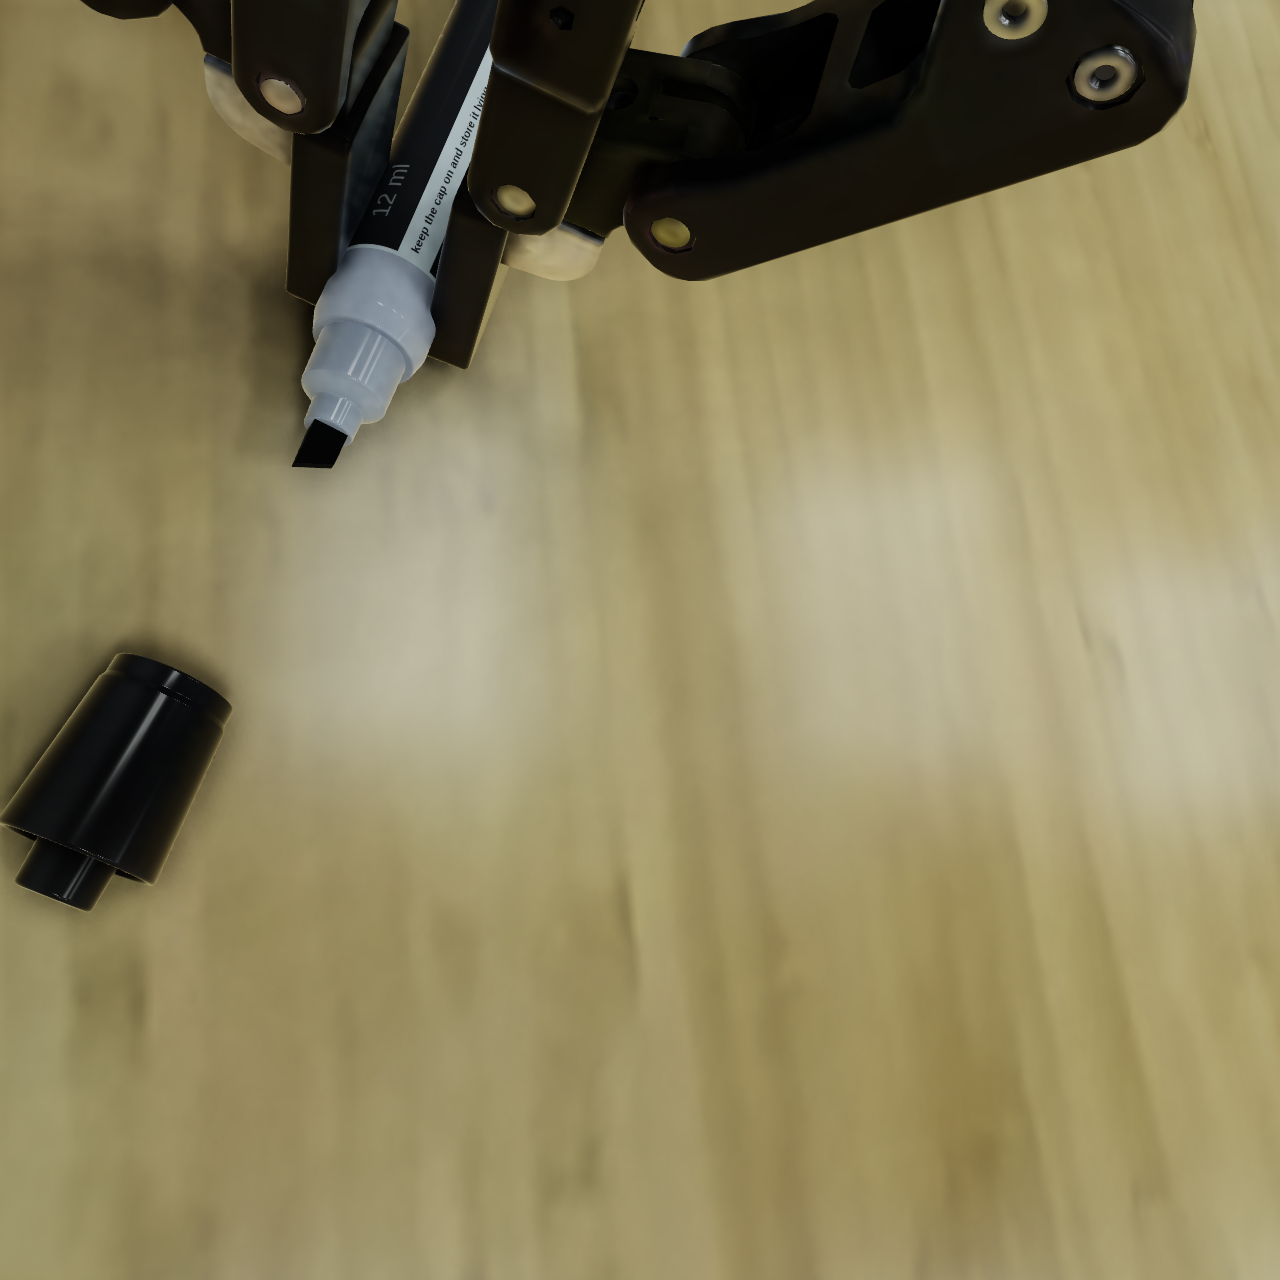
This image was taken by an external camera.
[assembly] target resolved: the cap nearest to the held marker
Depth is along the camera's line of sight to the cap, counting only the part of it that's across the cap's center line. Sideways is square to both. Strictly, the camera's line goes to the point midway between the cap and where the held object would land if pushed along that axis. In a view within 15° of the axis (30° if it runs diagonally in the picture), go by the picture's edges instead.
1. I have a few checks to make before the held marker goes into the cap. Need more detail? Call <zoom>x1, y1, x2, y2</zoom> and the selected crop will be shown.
<zoom>60, 220, 600, 760</zoom>
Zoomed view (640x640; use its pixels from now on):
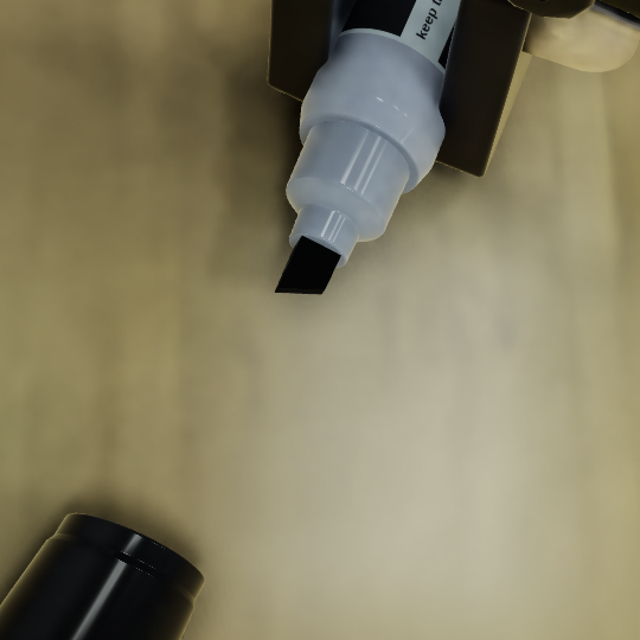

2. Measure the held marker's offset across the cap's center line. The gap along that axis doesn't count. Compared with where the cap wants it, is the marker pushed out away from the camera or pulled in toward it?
Pulled in

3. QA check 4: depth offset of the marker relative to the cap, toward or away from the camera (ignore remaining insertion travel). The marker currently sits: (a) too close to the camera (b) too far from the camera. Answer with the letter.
a

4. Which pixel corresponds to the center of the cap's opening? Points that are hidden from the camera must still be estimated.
[137, 548]

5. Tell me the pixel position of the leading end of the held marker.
[288, 296]

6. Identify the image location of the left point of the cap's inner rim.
[76, 519]

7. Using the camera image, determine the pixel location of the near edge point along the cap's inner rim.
[144, 536]

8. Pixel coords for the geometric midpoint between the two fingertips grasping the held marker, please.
[403, 73]

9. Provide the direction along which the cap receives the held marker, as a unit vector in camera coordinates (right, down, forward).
[-0.33, 0.86, -0.40]

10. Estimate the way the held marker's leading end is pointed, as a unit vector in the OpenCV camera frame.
[-0.25, 0.89, -0.38]

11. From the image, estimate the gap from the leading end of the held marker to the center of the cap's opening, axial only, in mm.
32.6 mm

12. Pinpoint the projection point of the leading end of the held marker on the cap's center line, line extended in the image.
[279, 301]

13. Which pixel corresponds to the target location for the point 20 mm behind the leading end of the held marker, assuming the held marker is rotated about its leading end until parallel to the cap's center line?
[364, 163]
